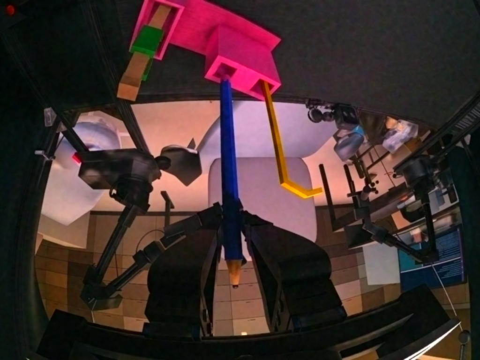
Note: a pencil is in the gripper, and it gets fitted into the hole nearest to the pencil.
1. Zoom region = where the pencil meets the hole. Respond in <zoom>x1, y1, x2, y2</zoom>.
<zoom>180, 10, 280, 110</zoom>
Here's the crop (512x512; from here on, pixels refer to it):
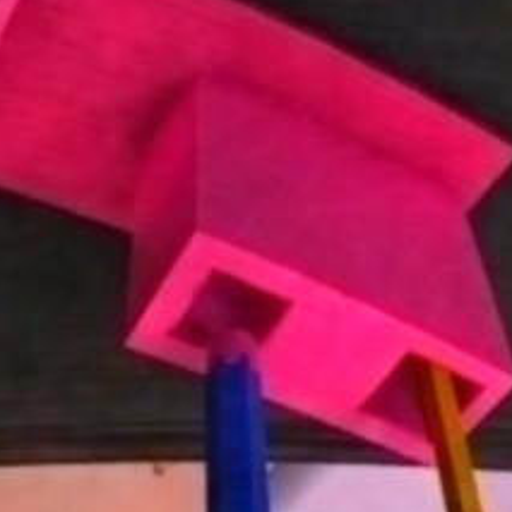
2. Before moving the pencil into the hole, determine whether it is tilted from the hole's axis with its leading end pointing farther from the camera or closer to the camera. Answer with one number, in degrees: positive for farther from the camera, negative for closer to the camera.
4
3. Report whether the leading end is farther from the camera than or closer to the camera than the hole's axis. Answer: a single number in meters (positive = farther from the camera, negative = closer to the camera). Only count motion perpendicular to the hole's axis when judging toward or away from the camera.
0.002
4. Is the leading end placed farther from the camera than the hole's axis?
Yes
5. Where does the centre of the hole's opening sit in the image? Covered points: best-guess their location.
x=229, y=318
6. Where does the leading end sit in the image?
x=231, y=346
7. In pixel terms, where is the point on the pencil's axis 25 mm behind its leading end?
x=234, y=416
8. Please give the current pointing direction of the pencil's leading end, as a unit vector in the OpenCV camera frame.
[-0.07, -0.88, 0.48]
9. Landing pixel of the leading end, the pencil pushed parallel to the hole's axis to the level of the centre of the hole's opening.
x=230, y=324
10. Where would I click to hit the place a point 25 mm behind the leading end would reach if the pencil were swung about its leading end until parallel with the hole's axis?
x=235, y=422
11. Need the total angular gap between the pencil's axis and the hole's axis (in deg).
4
